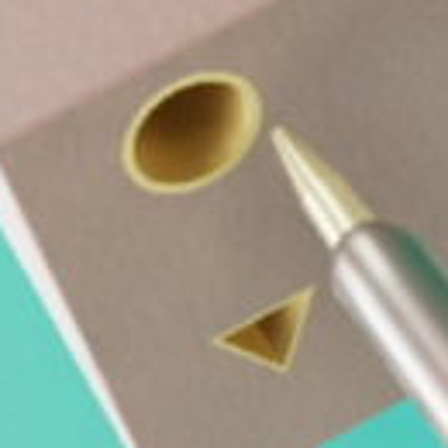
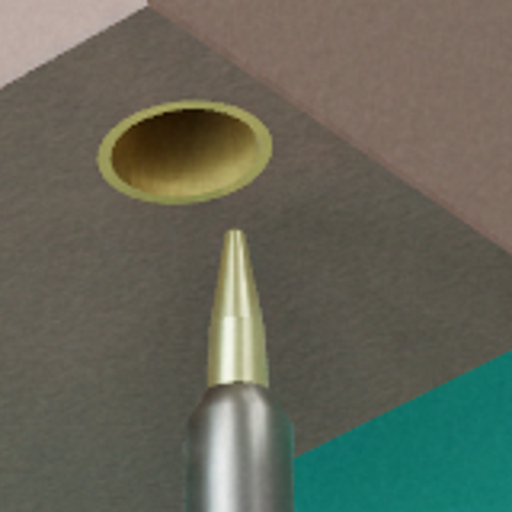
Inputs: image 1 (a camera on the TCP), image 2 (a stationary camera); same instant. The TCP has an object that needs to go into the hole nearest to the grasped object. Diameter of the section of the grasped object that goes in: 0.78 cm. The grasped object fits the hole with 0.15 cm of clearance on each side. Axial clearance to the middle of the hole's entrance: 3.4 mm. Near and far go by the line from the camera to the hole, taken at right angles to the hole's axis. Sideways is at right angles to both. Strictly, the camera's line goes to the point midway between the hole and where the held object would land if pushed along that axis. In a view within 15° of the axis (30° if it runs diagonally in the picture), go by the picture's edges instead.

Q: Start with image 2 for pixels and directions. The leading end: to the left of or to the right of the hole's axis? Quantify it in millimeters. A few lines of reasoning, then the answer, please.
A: Leading end at x=234, y=228, hole at x=185, y=153
Gap along the axis ≈ 3.4 mm
Pushed straight in, it lands at x=230, y=190
Its miss has a component of 41.1 px right
Scale that way ≈ 13.68 px/mm
Offset = 41.1 / 13.68 = 3.0 mm
Answer: Right, 3.0 mm
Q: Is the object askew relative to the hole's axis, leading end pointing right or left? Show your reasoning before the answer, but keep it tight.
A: Leading end at x=234, y=228
10 mm back along its center line: x=237, y=350
If it were straight, that would be at x=247, y=342
The difference has a component of 11.5 px left
At about 13.86 px/mm, that's 11.5 / 13.86 = 0.8 mm
Its rear end leans asin(0.8 / 10) = 5° that way, so its leading end points right
Answer: Right
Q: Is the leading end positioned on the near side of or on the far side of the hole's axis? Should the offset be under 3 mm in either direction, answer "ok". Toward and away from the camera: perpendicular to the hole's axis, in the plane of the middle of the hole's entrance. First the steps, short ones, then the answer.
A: Image 2: leading end at x=234, y=228, hole at x=185, y=153
Image 1: leading end at x=275, y=128, hole at x=192, y=133
Let g be the gap along the axis, d the offset away from image 2's camera, and s the offset to the right in image 2
s ≈ 3.0 mm
In image 2 it looks 5.9 mm out along the axis: 0.81 g + 0.58 d = 5.9
In image 1 it looks 6.0 mm across the axis (right is positive): 0.73 d + 0.69 s = 6.0
Solving: g = 3.4 mm, d = 5.4 mm
Answer: Far side
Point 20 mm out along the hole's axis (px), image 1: x=296, y=287
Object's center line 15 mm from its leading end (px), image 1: x=366, y=253
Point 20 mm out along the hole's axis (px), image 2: x=209, y=382
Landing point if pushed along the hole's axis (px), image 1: x=258, y=104
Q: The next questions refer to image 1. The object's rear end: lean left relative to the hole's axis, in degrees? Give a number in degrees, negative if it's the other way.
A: -1
